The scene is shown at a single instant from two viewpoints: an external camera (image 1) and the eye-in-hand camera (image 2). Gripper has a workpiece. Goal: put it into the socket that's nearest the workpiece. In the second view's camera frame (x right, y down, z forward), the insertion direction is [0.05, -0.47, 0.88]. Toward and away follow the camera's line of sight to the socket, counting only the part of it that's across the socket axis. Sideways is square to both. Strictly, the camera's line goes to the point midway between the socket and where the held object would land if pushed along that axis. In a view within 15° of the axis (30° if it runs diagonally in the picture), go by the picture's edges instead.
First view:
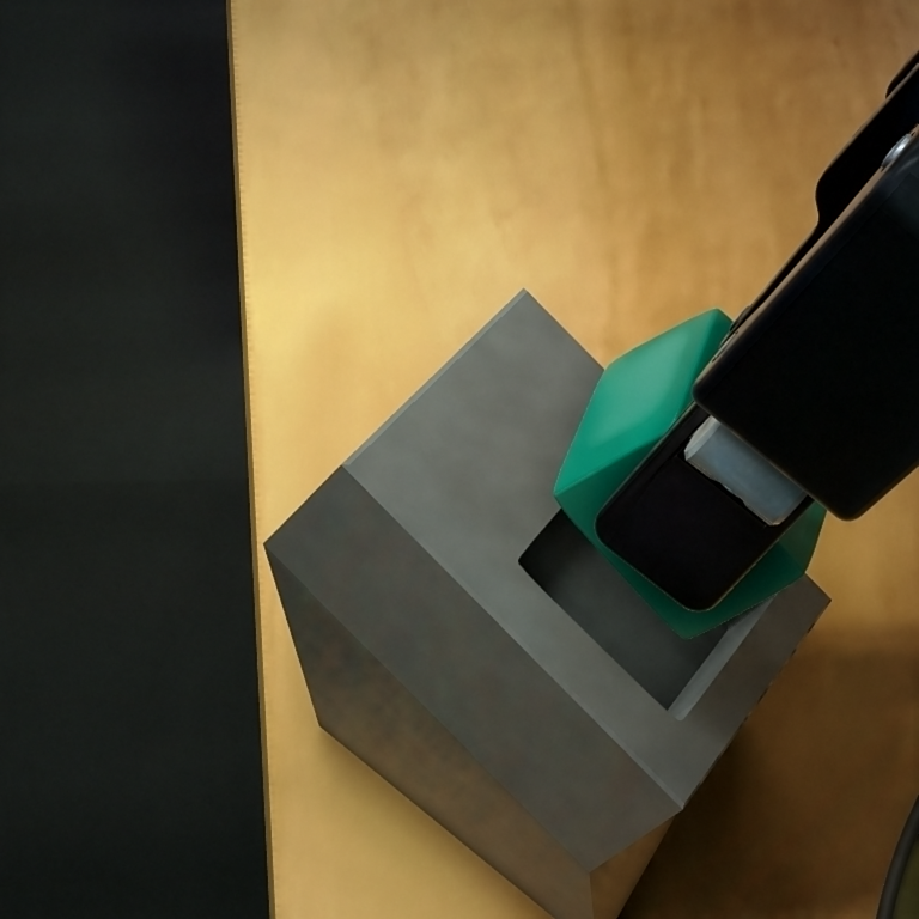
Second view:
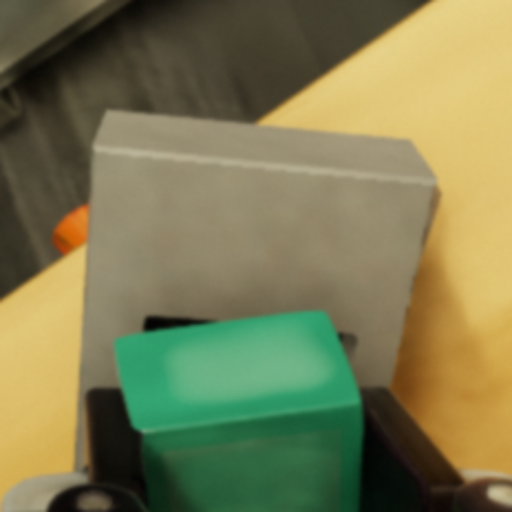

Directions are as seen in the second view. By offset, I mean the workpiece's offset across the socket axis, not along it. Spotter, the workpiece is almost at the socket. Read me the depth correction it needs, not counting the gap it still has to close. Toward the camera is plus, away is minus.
-10.9 mm
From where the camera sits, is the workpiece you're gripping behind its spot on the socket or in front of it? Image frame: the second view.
In front
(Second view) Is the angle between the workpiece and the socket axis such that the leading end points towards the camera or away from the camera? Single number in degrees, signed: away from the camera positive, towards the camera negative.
-13
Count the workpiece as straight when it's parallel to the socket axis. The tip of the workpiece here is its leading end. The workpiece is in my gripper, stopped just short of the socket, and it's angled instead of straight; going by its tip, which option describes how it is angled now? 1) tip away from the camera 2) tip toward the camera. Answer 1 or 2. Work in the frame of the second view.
2
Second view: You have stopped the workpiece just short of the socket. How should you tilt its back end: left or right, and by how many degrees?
Left, 6°
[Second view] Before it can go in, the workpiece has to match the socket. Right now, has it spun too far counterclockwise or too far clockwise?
counterclockwise
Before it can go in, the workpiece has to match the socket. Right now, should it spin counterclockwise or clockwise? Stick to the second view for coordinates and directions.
clockwise
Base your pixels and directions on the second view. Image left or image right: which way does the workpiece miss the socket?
Image left
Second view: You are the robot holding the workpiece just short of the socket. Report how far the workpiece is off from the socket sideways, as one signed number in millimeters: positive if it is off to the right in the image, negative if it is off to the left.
-2.5 mm
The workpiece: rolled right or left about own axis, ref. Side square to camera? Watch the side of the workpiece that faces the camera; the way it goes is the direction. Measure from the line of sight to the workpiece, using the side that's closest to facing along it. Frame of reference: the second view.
Right
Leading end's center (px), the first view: (643, 502)
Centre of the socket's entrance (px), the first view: (651, 575)
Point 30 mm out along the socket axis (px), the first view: (761, 486)
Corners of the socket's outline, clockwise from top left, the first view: (626, 433), (780, 589), (678, 726), (513, 559)
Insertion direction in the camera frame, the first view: [-0.51, 0.48, 0.71]
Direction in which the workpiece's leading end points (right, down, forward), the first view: [-0.71, 0.39, 0.58]
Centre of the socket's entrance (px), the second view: (238, 411)
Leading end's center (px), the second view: (224, 396)
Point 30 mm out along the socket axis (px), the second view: (242, 500)
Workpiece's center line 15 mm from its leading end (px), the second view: (236, 457)
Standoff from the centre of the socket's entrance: 13.9 mm
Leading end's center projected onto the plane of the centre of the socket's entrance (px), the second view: (223, 360)
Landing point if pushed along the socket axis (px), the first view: (594, 543)
